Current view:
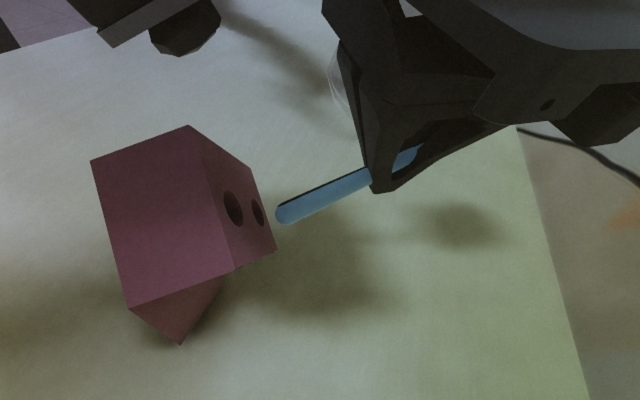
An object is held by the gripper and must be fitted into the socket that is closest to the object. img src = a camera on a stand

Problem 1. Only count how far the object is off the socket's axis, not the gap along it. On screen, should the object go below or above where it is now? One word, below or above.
above
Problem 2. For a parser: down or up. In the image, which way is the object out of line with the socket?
down
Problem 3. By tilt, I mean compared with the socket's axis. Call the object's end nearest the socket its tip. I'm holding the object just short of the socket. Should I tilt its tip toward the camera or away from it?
Toward the camera.
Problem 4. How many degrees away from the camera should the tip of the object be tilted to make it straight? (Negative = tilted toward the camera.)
-8°
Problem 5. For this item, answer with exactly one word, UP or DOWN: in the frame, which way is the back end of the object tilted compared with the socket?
UP
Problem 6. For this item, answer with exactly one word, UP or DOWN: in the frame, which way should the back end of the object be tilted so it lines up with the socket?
DOWN
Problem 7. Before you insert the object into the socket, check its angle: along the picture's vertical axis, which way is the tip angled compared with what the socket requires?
Down
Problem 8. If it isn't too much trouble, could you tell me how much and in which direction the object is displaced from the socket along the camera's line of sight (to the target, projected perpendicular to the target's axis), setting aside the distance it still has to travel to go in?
5.1 mm away from the camera
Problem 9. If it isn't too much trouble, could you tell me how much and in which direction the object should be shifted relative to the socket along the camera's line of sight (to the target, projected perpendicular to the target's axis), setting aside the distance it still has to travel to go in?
5.1 mm toward the camera
